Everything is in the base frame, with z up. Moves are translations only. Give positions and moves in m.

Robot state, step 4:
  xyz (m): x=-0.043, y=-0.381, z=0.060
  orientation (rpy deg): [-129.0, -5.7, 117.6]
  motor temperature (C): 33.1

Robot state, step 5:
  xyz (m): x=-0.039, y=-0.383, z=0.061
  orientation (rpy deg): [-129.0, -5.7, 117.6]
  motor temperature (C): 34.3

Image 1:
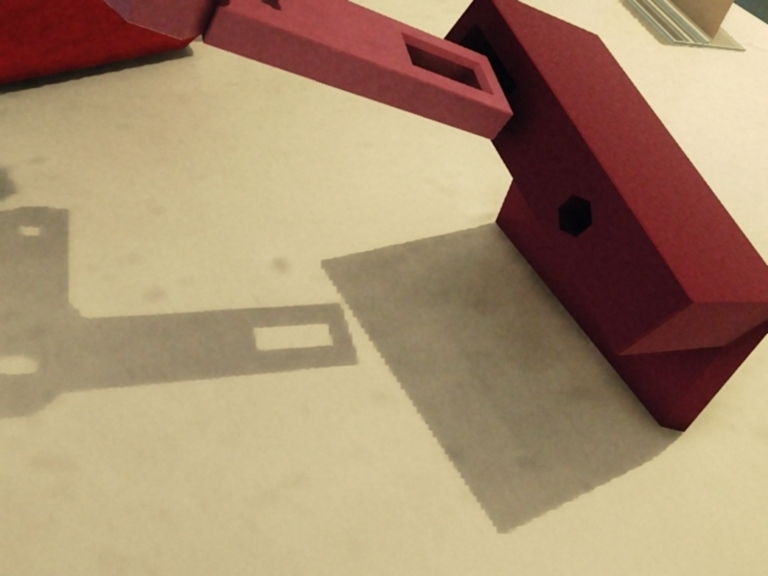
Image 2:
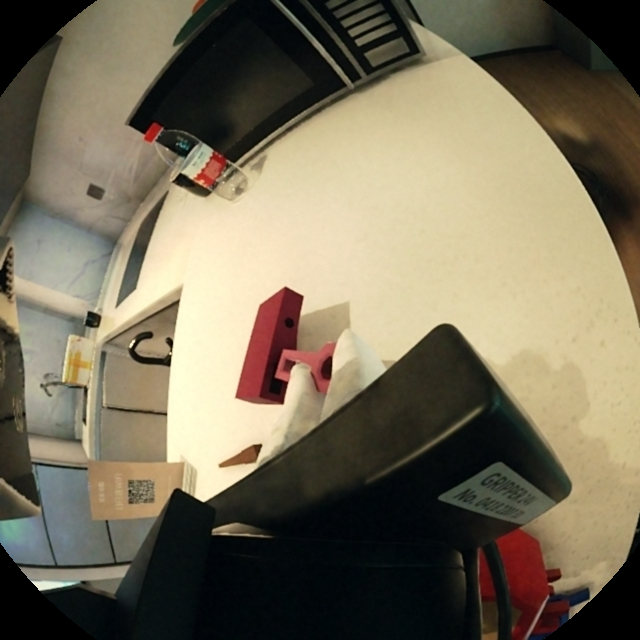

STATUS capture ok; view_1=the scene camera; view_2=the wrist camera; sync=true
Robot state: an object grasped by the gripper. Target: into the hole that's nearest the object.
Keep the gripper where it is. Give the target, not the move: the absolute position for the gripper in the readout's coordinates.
x=-0.039, y=-0.383, z=0.061
